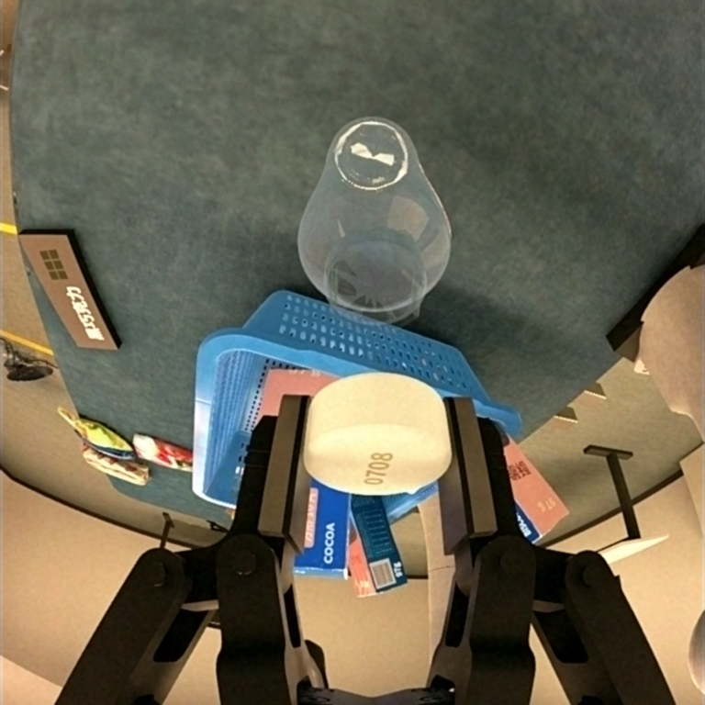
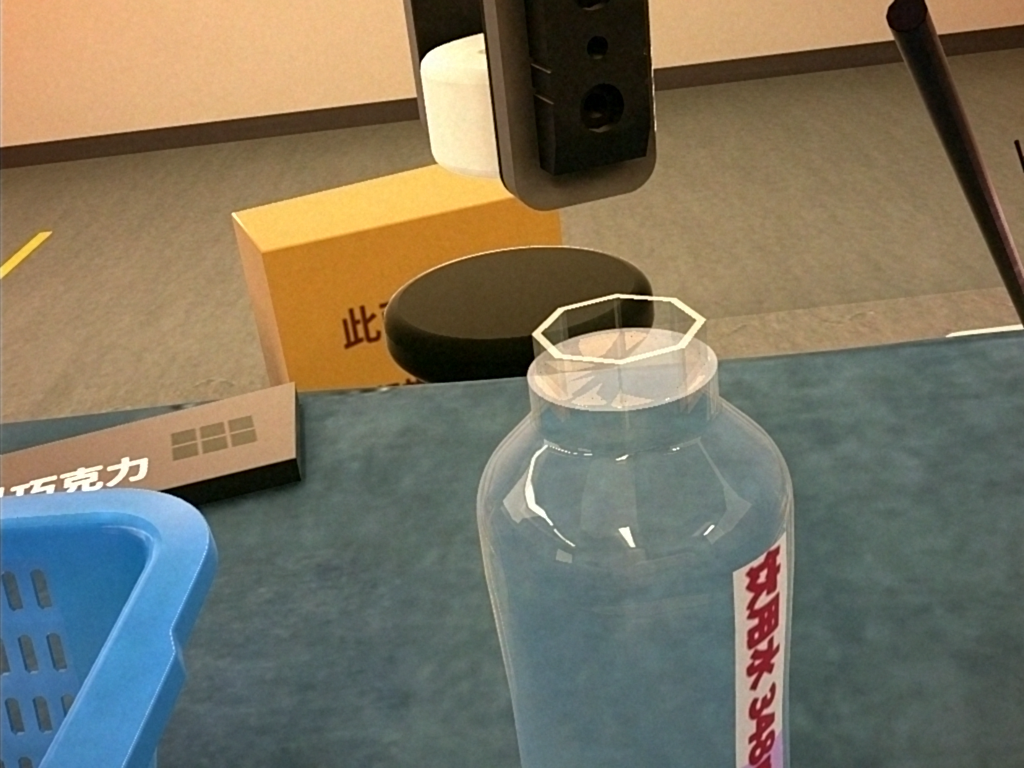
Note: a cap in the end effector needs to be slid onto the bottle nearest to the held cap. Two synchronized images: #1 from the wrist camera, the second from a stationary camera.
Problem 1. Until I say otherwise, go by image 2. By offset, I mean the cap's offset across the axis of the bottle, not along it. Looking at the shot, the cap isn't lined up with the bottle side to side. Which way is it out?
Left
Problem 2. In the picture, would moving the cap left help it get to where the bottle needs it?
No
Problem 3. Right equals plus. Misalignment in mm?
-9.5 mm
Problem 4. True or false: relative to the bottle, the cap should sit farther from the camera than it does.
True
